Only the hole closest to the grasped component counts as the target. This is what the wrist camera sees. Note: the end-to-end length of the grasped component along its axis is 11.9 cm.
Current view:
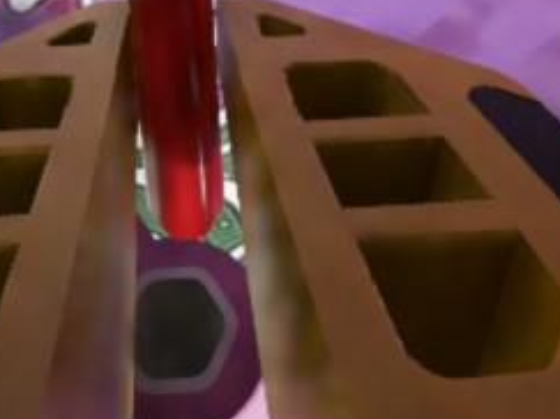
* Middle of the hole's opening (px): x=174, y=325
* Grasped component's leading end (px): x=187, y=219
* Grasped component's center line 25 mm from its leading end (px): x=174, y=62
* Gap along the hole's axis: 18.3 mm
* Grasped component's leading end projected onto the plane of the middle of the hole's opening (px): x=197, y=312
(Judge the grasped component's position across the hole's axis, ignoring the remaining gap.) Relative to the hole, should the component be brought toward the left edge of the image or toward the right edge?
It should be brought toward the left edge.
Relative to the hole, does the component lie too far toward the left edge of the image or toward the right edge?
It lies too far toward the right edge.
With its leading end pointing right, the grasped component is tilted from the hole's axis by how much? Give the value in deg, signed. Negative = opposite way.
-1
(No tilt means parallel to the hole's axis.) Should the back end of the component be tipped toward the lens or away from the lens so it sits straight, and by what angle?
Toward the lens, 5°
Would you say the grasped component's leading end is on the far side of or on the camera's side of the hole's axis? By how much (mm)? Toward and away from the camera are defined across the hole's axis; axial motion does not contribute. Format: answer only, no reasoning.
Far side, 1.4 mm
